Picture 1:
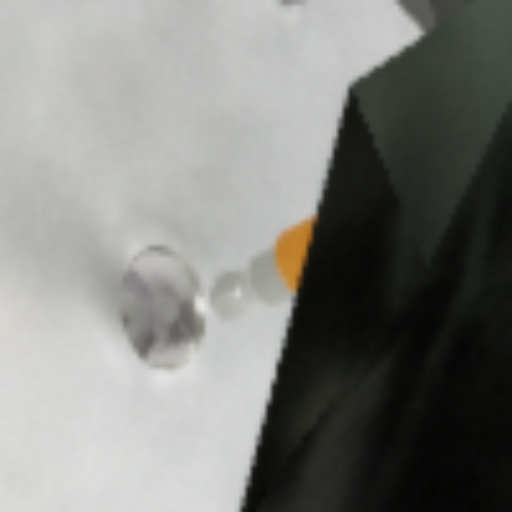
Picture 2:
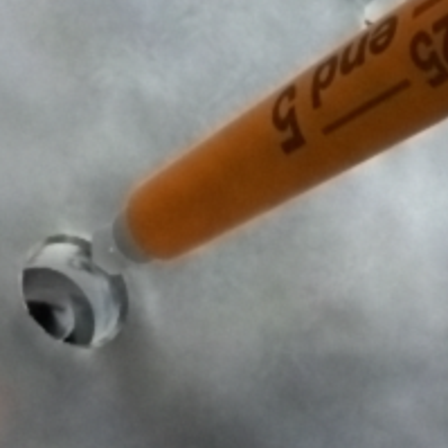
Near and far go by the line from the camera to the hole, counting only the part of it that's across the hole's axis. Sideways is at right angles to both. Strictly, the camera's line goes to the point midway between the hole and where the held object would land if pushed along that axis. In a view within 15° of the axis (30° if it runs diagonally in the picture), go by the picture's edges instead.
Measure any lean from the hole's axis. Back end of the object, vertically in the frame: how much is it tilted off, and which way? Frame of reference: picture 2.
6°, down
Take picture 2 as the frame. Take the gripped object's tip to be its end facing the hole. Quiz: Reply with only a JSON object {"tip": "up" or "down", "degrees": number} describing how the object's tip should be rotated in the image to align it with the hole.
{"tip": "down", "degrees": 6}
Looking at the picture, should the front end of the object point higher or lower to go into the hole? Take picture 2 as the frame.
lower
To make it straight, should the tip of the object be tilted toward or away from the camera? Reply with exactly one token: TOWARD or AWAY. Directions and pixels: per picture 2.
TOWARD
